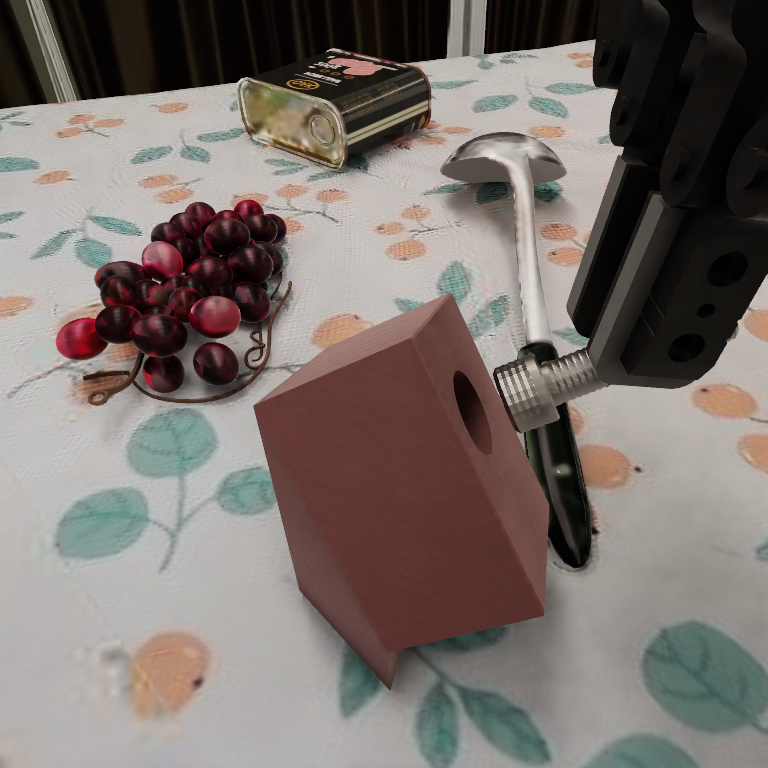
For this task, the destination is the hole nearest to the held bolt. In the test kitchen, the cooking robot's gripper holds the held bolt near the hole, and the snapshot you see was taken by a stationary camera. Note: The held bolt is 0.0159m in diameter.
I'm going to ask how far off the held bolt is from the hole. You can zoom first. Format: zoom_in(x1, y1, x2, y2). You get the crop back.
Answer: zoom_in(380, 280, 620, 520)
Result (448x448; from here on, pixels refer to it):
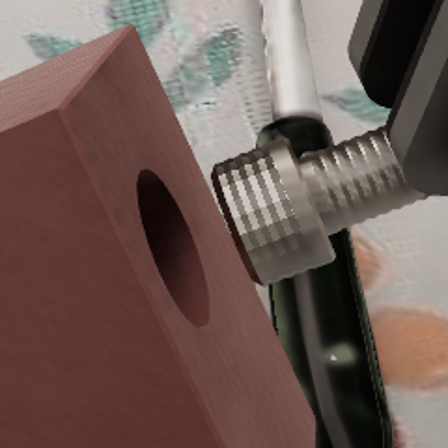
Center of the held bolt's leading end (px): (232, 227)
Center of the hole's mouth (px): (174, 247)
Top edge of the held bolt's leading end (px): (207, 166)
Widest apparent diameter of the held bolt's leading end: 133 px
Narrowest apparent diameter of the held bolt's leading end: 9 px
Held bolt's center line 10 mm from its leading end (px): (312, 197)
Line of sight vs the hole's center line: 75°
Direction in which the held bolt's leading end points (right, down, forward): [-0.90, 0.37, 0.23]
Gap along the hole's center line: 0.78 cm
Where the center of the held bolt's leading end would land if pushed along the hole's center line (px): (173, 249)

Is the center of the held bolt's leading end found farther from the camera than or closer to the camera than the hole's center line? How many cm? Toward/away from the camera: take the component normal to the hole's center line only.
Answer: 0.06 cm closer

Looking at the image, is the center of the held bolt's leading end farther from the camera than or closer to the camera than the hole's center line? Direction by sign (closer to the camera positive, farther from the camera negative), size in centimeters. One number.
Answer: 0.06

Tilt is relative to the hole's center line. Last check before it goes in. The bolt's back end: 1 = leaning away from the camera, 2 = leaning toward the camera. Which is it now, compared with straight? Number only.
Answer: 1
